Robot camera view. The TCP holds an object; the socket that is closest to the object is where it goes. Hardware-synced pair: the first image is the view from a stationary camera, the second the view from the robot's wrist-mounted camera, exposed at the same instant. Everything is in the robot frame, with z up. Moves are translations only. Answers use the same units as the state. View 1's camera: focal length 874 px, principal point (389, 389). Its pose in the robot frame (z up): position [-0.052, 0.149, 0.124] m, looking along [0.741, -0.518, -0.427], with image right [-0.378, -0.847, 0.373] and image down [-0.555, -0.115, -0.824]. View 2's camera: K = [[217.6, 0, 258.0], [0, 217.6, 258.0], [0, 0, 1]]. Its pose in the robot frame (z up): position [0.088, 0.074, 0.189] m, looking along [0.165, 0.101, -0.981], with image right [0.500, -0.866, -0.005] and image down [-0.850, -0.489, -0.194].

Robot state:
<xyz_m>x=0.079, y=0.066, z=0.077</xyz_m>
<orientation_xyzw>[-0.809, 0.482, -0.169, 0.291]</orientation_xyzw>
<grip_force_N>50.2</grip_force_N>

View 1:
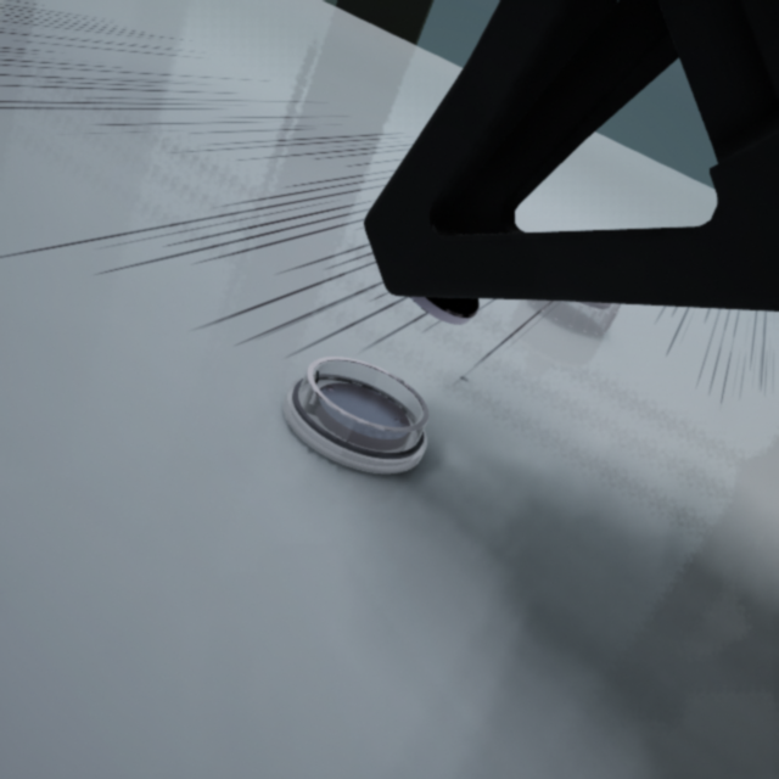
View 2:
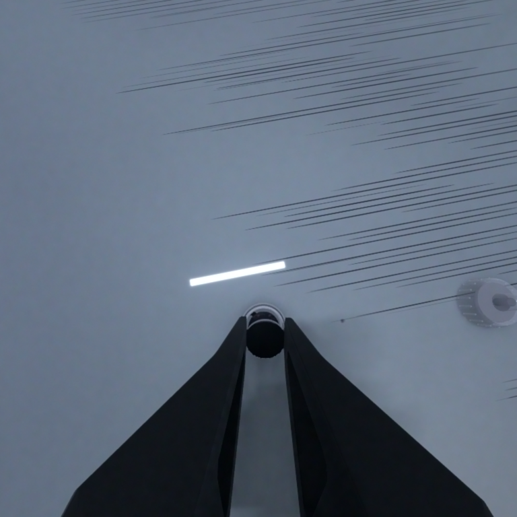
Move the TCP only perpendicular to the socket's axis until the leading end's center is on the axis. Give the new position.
x=0.081, y=0.067, z=0.077
